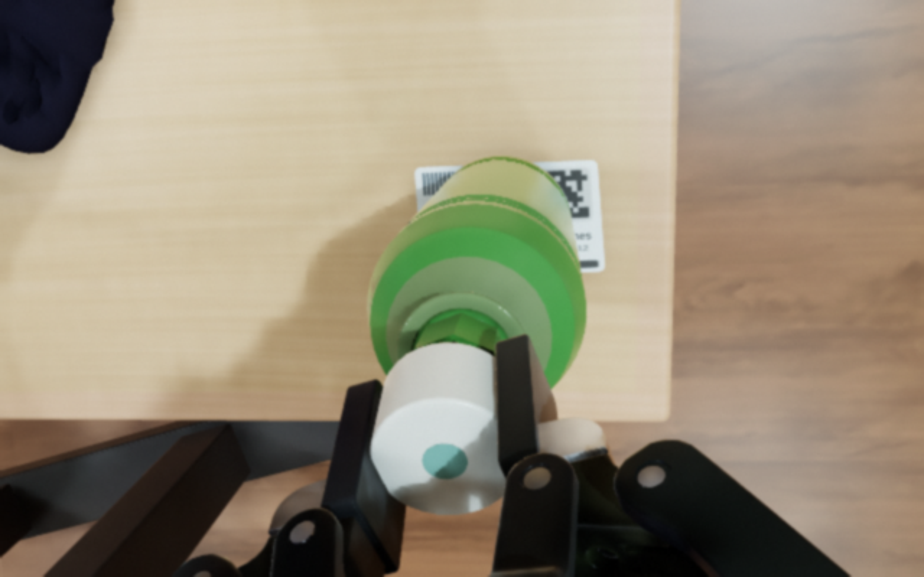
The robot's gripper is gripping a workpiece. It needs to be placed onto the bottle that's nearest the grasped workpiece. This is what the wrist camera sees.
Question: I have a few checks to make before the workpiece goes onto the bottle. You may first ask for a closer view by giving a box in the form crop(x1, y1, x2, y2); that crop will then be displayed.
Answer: crop(320, 280, 540, 500)
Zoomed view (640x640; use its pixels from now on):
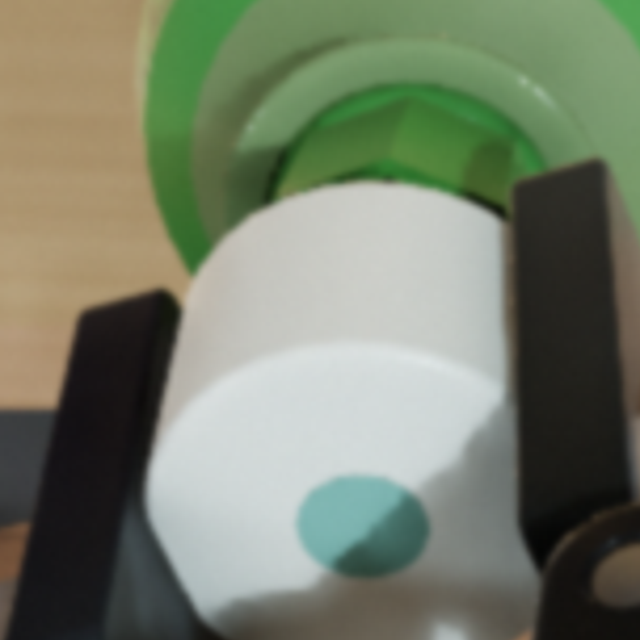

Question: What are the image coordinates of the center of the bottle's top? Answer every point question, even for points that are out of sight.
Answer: (389, 308)

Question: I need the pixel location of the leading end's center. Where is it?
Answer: (380, 343)

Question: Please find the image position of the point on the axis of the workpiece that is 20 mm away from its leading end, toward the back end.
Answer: (363, 520)

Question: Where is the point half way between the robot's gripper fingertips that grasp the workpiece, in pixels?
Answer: (386, 328)

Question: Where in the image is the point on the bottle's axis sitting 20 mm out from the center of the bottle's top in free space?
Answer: (356, 417)

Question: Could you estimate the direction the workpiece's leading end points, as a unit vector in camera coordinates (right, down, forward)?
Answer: [0.05, -0.48, 0.87]

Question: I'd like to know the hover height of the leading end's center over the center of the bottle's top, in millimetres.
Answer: 6.1 mm

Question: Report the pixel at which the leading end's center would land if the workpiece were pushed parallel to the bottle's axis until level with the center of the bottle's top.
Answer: (389, 312)

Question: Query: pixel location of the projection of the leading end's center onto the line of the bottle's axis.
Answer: (380, 339)

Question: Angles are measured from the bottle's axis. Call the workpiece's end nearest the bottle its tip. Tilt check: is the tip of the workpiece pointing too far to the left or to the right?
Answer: left

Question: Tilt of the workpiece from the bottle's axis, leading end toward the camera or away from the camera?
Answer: Toward

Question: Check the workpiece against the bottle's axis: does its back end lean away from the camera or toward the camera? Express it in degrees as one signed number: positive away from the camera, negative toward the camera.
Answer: 12

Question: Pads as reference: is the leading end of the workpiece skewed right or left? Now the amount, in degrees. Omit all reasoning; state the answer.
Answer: 0°
